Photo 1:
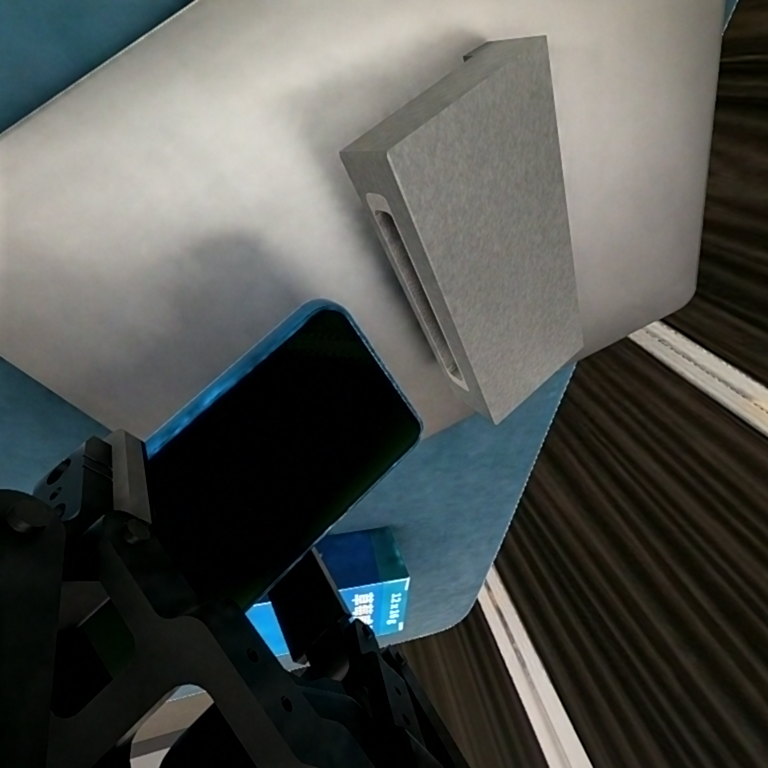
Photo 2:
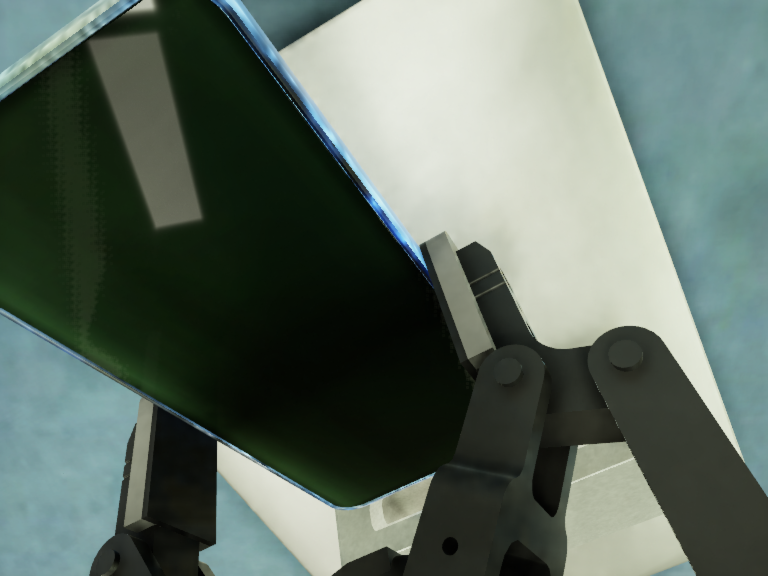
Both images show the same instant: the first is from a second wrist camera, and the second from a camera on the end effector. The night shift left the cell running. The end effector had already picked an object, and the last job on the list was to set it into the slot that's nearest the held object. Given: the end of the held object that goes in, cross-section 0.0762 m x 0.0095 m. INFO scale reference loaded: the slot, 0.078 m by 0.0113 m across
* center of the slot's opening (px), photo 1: (425, 309)
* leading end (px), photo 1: (386, 368)
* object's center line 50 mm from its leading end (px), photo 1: (279, 467)
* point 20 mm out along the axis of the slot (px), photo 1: (383, 343)
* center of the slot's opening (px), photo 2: (474, 473)
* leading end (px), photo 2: (438, 462)
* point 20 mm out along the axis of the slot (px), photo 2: (454, 450)
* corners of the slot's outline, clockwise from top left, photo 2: (380, 497), (566, 419), (579, 445), (385, 525)
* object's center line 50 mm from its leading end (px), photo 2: (364, 398)
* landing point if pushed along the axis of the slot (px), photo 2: (464, 491)
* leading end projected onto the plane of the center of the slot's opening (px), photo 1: (438, 324)

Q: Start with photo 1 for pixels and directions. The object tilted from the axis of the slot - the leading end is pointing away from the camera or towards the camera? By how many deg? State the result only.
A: 0°

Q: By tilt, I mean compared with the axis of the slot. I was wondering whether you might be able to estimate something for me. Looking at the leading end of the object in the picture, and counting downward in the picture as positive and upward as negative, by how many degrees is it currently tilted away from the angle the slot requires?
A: -3°

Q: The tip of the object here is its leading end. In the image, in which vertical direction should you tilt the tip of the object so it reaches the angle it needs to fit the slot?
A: Down

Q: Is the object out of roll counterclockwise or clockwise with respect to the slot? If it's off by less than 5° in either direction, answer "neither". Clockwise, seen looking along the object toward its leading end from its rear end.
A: neither

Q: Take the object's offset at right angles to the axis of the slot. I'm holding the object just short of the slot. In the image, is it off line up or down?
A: down

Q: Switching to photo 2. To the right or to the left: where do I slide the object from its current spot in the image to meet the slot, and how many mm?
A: To the right, 4.5 mm
